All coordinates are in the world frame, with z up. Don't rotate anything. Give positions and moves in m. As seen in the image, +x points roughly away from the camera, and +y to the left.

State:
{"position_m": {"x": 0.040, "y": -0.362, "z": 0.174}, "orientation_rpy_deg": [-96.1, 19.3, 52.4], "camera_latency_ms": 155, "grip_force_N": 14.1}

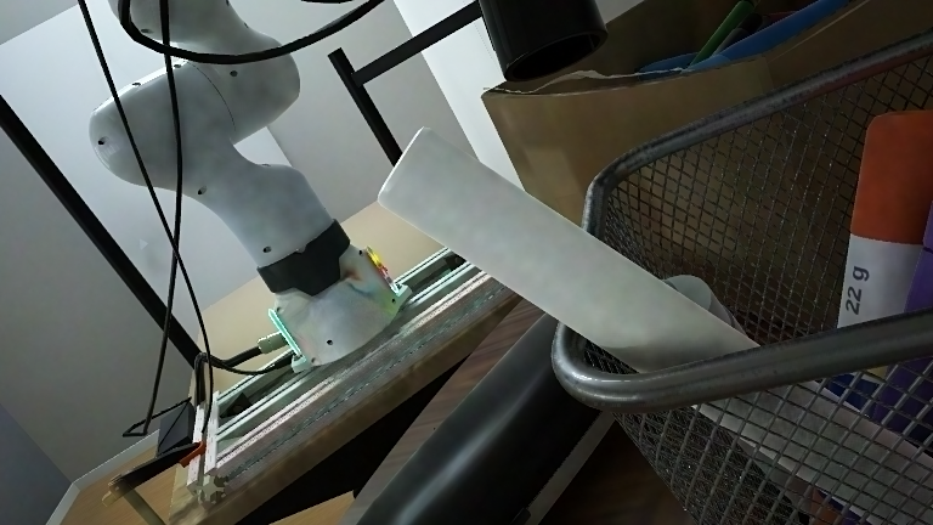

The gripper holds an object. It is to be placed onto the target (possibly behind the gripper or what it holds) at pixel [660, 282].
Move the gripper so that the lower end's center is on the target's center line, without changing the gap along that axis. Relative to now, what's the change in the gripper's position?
{"x": -0.003, "y": -0.001, "z": 0.000}
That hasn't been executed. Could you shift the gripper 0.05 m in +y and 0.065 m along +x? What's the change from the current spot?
{"x": 0.065, "y": 0.050, "z": 0.000}
